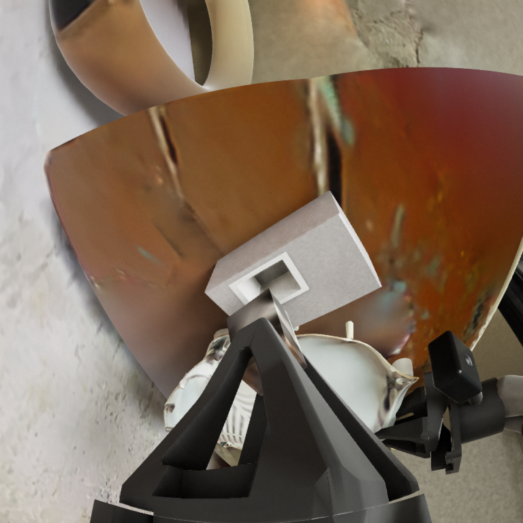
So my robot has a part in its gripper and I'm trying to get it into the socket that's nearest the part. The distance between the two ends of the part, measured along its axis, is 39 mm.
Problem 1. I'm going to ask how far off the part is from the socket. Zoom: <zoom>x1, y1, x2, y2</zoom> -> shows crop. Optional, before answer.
<zoom>190, 220, 330, 360</zoom>
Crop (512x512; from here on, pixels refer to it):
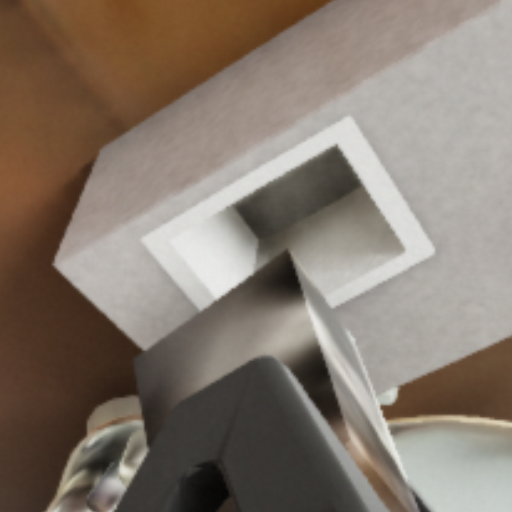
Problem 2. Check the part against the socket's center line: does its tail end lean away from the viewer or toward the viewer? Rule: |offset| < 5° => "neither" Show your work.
Leading end at [243, 349]
10 mm back along its center line: [251, 394]
If it were straight, that would be at [235, 403]
The difference has a component of 9.9 px toward the viewer
At about 5.1 px/mm, that's 9.9 / 5.1 = 1.9 mm
Its tail end leans asin(1.9 / 10) = 11° that way, so its leading end points away from the viewer
Answer: Toward
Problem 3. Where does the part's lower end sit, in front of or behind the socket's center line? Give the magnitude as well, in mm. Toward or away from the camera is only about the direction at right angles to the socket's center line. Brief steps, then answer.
Leading end at [243, 349], socket at [287, 247]
Gap along the axis ≈ 16.6 mm
Pushed straight in, it lands at [256, 270]
Its miss has a component of 27.8 px away from the viewer
Scale that way ≈ 5.17 px/mm
Offset = 27.8 / 5.17 = 5.4 mm
Answer: 5.4 mm behind
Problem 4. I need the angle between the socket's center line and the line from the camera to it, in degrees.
39
